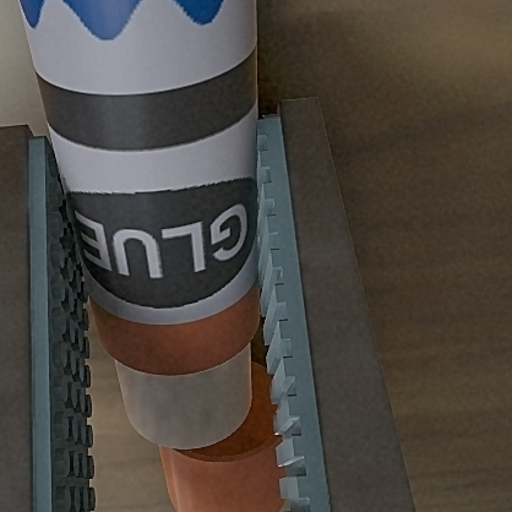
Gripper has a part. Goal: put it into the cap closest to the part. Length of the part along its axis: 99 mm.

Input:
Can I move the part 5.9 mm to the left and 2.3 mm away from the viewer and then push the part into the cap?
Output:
No. That move goes the wrong way. Move the part 5.9 mm to the right and 2.3 mm away from the viewer. Then guide it straight in.

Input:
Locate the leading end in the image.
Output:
(188, 397)

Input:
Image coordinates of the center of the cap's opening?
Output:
(221, 405)

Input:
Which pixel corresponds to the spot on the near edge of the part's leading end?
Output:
(192, 449)

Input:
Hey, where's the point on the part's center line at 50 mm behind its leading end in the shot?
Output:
(157, 147)

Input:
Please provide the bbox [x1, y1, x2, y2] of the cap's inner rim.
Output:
[160, 361, 283, 455]

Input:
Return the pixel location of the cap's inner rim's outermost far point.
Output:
(215, 361)

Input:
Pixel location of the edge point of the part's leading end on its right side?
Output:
(251, 390)

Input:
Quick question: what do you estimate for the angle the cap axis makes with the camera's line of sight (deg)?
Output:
41°

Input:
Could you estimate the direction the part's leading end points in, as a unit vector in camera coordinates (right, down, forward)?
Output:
[0.09, 0.74, 0.66]

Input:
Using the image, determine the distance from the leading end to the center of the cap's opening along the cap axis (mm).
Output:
5.8 mm

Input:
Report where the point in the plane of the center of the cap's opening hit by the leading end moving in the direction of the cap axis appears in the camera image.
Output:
(191, 418)
